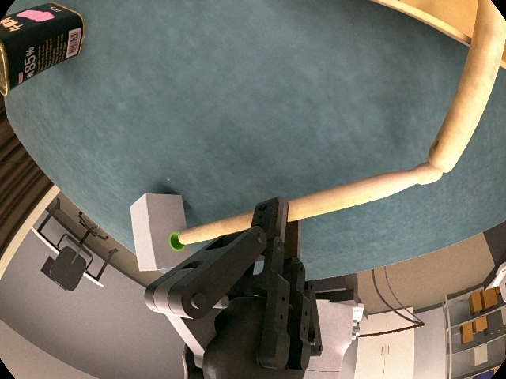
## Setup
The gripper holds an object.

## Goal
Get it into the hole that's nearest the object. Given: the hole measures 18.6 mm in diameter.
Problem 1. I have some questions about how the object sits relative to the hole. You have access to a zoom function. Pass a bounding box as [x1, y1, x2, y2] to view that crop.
[150, 200, 250, 300]
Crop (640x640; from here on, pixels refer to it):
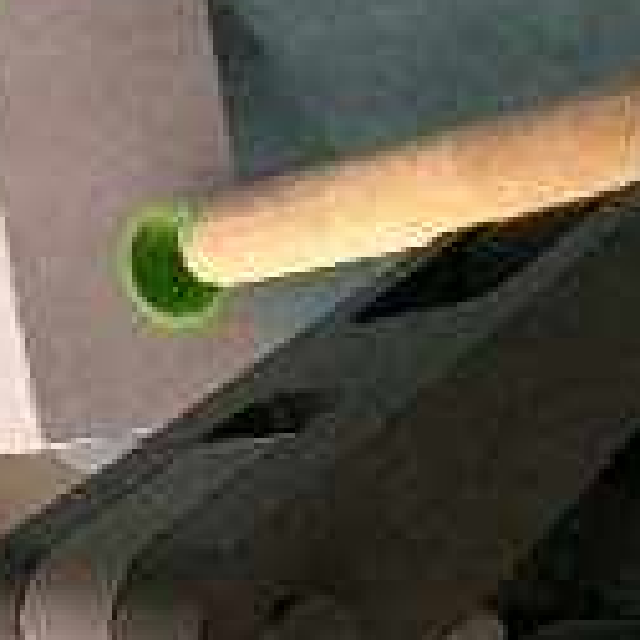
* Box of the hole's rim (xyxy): [129, 210, 221, 318]
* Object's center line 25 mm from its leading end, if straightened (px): (288, 217)
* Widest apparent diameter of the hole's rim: 109 px
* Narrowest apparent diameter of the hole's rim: 90 px
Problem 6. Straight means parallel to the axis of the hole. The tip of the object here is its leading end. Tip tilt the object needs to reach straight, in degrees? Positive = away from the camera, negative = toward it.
+4°
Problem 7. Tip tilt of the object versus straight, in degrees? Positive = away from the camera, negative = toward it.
-4°
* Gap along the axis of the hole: 0.25 cm
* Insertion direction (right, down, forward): [-0.75, 0.33, 0.57]
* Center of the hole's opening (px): (176, 264)
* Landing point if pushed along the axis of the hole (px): (199, 245)
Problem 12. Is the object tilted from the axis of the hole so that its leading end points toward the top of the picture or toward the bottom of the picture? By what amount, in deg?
3 degrees up
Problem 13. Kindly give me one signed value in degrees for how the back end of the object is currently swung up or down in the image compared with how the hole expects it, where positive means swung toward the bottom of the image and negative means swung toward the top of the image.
+3°
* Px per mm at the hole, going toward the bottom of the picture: 5.9
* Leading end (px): (207, 243)
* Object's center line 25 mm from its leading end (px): (298, 223)
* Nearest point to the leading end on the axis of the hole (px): (183, 262)
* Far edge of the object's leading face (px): (237, 233)
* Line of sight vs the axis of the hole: 31 degrees
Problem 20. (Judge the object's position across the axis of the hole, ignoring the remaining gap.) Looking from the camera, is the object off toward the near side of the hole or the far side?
Far side
